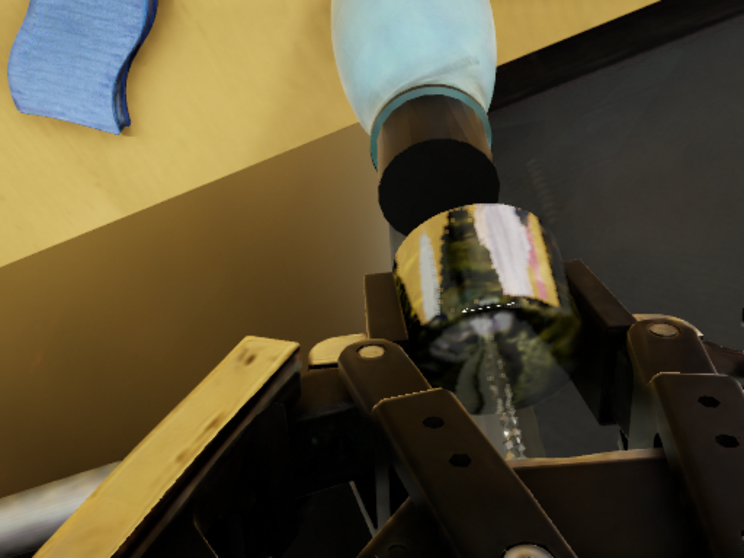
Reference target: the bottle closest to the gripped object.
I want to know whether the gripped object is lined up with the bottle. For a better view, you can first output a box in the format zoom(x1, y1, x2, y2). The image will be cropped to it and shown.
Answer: zoom(250, 0, 670, 420)
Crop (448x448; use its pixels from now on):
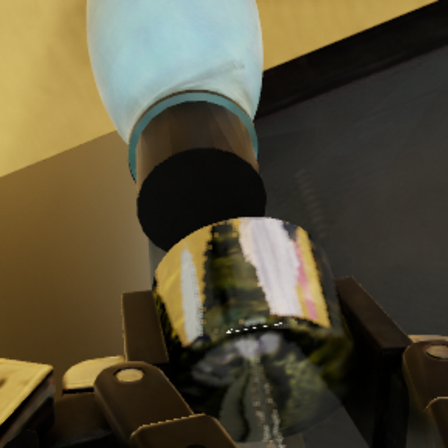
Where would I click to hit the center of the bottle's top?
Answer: (201, 206)
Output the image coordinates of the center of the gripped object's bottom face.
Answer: (239, 283)
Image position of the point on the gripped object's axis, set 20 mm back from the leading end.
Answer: (253, 352)
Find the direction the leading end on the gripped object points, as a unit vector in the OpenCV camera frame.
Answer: [-0.04, -0.72, 0.69]
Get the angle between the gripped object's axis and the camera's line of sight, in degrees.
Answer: 46.3°
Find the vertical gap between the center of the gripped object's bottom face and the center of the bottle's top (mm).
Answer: 35 mm
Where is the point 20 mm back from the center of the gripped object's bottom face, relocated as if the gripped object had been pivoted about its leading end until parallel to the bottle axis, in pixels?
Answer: (252, 342)
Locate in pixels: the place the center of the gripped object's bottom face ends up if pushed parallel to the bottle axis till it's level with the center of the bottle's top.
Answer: (222, 201)
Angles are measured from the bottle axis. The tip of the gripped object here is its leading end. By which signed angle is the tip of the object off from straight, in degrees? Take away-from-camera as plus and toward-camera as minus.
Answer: -8.8°
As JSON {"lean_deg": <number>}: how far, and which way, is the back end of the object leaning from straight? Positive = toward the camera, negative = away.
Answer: {"lean_deg": -8.8}
